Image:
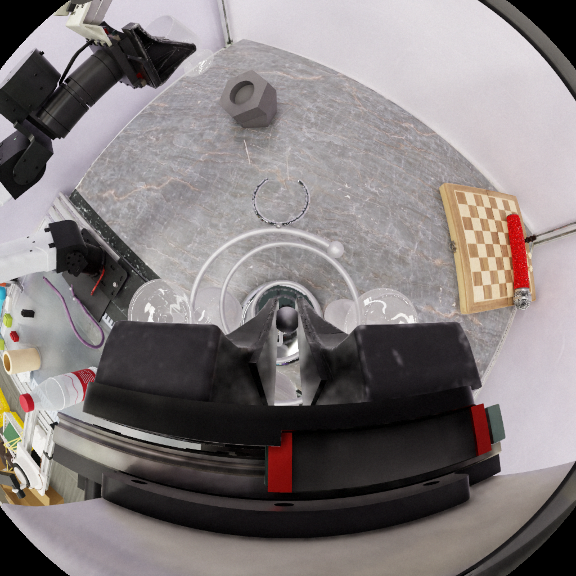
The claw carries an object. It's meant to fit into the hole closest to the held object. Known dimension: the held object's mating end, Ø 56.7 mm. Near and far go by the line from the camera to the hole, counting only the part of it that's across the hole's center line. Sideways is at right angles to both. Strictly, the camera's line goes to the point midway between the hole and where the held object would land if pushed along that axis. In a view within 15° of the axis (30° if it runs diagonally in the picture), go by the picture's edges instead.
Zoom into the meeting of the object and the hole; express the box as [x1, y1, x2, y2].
[120, 0, 300, 180]
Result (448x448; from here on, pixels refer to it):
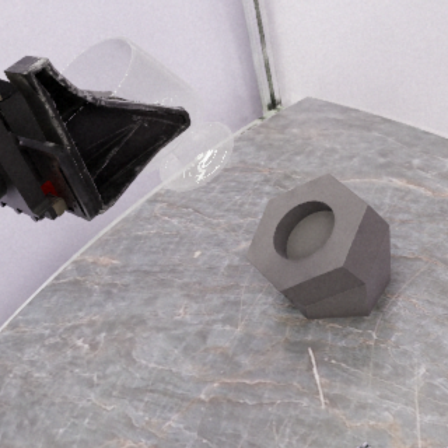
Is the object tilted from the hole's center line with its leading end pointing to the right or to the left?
left
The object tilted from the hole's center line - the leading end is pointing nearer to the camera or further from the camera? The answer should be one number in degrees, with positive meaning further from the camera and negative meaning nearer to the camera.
+7
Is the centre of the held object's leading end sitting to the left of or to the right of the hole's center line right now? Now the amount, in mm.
right, 1.2 mm
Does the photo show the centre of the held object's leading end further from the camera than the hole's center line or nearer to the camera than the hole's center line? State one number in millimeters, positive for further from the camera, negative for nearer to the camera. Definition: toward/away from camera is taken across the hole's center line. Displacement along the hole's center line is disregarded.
-6.6
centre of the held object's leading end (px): [197, 157]
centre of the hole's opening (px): [303, 229]
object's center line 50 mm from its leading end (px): [152, 126]
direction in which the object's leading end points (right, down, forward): [0.26, -0.31, 0.91]
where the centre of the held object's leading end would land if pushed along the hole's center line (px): [308, 232]
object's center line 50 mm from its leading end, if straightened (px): [146, 126]
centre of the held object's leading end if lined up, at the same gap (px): [192, 155]
